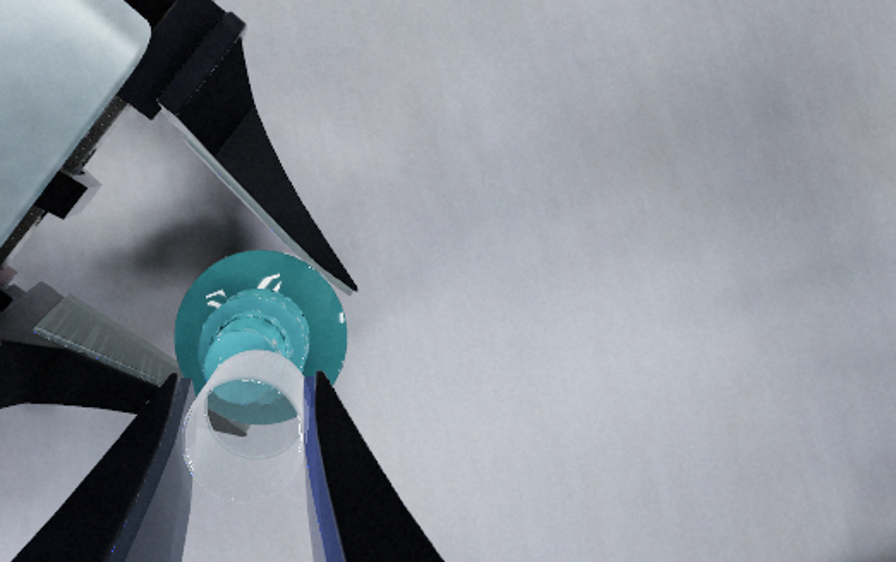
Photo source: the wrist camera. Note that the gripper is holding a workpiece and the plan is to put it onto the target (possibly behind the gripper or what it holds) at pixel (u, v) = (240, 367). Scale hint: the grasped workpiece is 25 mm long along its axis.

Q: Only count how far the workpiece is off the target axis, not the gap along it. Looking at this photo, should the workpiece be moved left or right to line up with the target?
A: It should be moved left.
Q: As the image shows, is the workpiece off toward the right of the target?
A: Yes
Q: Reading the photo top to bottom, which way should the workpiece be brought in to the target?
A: Toward the top
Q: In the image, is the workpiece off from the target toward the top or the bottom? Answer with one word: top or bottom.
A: bottom
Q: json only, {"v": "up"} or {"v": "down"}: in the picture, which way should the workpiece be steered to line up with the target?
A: {"v": "up"}
